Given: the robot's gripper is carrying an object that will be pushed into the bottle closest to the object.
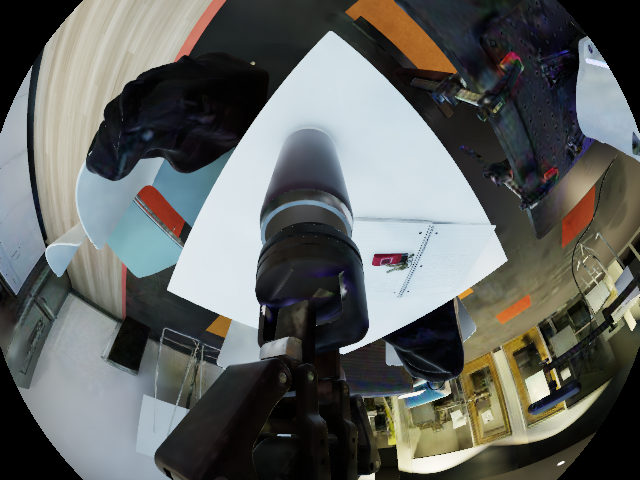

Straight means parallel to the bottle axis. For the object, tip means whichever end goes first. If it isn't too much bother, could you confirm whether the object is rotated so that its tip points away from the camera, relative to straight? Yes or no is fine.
Yes

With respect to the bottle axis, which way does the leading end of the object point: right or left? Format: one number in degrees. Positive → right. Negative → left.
0

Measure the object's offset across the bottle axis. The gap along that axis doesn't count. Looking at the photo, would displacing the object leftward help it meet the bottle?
Yes

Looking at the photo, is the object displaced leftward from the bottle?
No

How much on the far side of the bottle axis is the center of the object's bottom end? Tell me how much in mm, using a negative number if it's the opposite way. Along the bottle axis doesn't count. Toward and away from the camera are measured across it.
+0.4

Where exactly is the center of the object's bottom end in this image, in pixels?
(310, 259)

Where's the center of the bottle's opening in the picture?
(306, 239)

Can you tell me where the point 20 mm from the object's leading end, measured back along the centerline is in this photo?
(310, 278)

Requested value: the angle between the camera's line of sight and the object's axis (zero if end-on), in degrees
43

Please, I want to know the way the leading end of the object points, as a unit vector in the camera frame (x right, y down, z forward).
[-0.03, -0.62, 0.78]

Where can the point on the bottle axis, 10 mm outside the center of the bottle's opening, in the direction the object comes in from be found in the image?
(305, 247)

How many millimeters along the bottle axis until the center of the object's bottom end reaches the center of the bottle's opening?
22.6 mm

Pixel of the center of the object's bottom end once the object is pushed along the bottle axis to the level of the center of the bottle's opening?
(310, 239)
